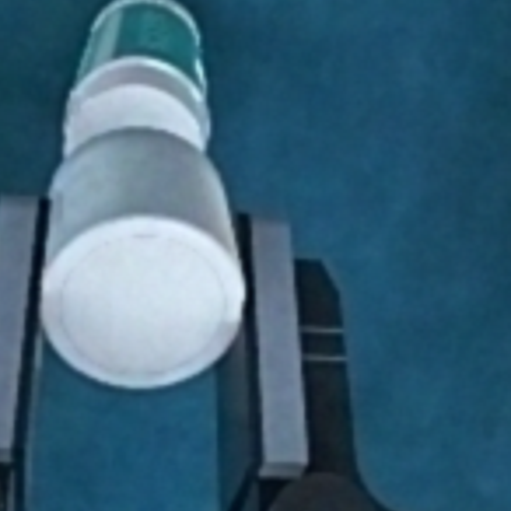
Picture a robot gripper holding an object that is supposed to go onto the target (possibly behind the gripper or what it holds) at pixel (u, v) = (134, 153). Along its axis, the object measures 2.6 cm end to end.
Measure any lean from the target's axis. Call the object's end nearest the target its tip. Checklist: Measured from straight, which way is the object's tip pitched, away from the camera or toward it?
The tip is pitched 8° toward the camera.

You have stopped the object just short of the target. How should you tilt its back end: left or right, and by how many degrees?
Left, 4°

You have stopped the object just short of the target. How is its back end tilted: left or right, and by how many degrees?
Right, 4°

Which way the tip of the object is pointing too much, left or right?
It points too much to the left.

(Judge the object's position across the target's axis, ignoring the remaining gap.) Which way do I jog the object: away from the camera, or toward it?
toward

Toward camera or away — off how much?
2.4 mm away from the camera.

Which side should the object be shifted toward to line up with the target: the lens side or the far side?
the lens side

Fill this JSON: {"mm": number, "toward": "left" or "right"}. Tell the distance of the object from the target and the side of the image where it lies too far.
{"mm": 1.1, "toward": "right"}

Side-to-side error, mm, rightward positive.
1.1 mm
